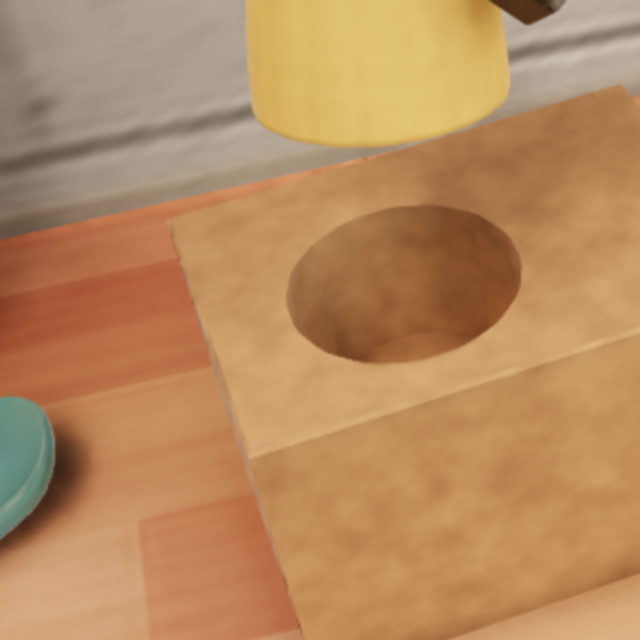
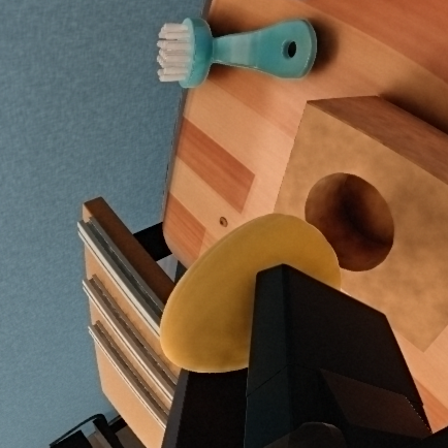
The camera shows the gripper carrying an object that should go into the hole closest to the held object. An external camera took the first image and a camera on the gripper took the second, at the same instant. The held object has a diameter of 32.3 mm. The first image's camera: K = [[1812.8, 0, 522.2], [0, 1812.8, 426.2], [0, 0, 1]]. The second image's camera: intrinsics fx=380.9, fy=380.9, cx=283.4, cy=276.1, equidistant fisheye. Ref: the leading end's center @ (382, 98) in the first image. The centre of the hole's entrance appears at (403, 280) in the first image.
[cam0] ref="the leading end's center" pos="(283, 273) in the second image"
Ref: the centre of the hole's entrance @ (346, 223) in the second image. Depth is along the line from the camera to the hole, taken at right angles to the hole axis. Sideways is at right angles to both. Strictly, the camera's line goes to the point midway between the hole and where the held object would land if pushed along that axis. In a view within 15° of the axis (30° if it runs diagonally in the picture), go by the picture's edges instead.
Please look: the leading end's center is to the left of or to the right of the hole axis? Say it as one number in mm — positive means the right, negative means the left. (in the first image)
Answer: 2

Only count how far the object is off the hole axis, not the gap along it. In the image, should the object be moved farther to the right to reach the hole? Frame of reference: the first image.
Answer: No

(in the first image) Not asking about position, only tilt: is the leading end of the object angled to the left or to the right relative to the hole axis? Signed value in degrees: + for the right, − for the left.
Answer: -4.4

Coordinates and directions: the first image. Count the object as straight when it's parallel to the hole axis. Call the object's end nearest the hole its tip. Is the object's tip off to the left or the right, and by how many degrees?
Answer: The left, 4.4°

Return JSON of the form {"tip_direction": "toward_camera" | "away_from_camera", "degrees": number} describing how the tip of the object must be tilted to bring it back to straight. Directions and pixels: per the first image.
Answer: {"tip_direction": "away_from_camera", "degrees": 13.2}

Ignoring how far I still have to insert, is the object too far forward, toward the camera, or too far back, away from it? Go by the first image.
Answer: It's too far forward.

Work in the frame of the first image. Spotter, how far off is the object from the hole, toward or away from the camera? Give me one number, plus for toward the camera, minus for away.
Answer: +3 mm
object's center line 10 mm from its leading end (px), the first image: (373, 22)
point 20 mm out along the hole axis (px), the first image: (380, 167)
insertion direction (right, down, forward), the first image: [0.11, 0.69, 0.71]
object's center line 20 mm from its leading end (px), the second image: (240, 302)
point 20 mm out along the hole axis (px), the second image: (310, 245)
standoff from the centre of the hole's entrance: 32 mm
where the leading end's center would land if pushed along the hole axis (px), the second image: (347, 233)
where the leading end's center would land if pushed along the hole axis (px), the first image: (419, 290)

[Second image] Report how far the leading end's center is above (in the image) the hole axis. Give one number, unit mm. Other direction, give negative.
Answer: -3

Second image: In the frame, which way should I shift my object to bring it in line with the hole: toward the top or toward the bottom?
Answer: top

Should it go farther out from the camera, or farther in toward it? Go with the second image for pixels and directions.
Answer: Farther in toward the camera, 2 mm.

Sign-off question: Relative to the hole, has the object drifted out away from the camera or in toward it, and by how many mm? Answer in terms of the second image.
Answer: Out away from the camera, 2 mm

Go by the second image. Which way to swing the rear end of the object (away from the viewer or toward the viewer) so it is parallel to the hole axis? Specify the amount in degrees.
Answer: 13.9 deg away
